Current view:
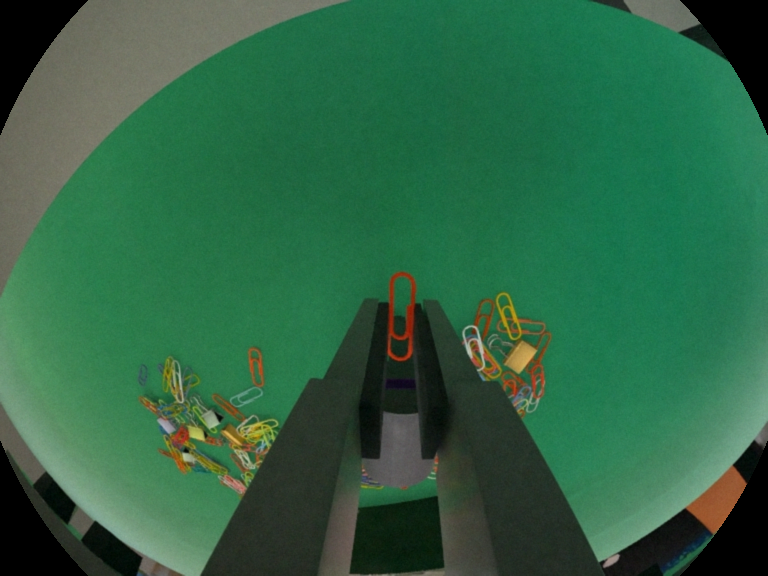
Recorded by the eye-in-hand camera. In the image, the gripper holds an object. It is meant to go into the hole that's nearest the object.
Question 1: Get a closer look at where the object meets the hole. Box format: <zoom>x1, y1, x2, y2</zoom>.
<zoom>320, 250, 470, 400</zoom>
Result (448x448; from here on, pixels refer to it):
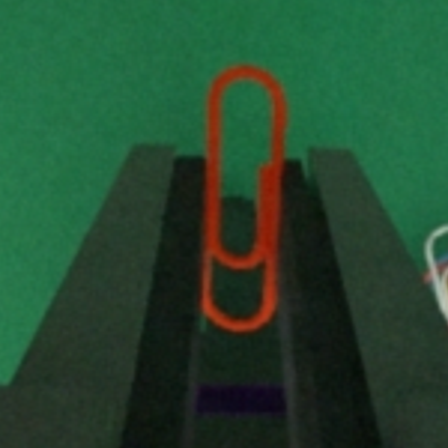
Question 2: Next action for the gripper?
Roll the object 16° anticlockwise, as seen from its rear end. Shift the object 2 mm to the right. Then slide it straight in.
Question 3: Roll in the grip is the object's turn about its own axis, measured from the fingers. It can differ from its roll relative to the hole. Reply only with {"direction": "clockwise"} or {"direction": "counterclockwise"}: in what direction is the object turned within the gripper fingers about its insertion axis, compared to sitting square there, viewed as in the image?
{"direction": "clockwise"}
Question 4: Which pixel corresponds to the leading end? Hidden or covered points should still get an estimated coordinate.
[235, 330]
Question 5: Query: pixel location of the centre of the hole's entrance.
[247, 399]
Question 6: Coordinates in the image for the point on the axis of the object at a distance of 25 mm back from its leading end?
[241, 93]
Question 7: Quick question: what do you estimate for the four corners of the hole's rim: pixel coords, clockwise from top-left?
[194, 387], [298, 387], [302, 412], [193, 411]
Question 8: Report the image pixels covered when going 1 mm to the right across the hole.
9.4
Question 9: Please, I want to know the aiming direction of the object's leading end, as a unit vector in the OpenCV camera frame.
[0.00, 0.95, 0.31]
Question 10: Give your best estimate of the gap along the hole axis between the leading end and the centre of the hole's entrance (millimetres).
9 mm
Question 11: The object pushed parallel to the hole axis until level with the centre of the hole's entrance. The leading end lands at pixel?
[232, 398]
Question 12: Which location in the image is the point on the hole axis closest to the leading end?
[250, 331]
